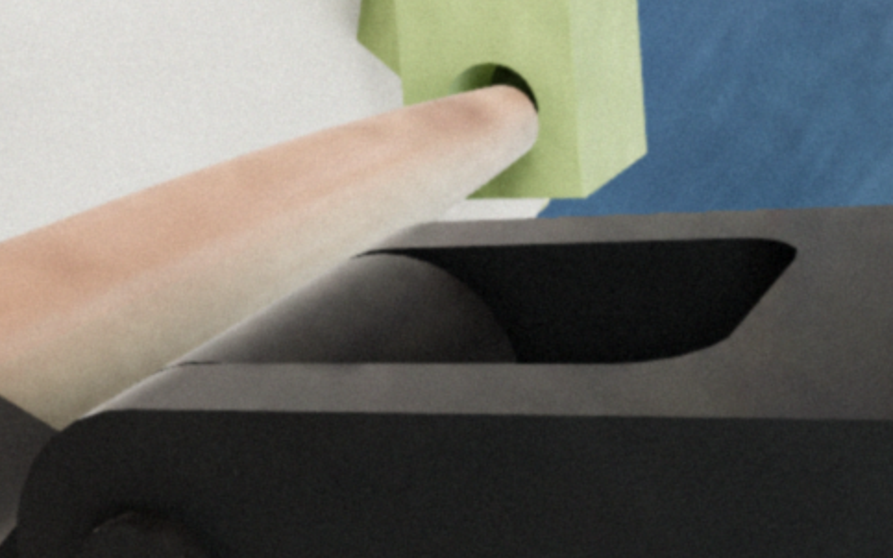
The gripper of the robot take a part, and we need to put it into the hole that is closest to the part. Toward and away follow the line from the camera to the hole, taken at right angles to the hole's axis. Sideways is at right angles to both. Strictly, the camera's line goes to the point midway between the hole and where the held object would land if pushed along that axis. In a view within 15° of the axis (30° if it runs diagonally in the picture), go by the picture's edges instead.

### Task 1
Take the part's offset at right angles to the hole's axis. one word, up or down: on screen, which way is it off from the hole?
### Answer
down

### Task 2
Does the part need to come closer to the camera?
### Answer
No.

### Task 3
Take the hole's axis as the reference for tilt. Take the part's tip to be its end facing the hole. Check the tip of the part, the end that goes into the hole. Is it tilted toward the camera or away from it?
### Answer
Toward the camera
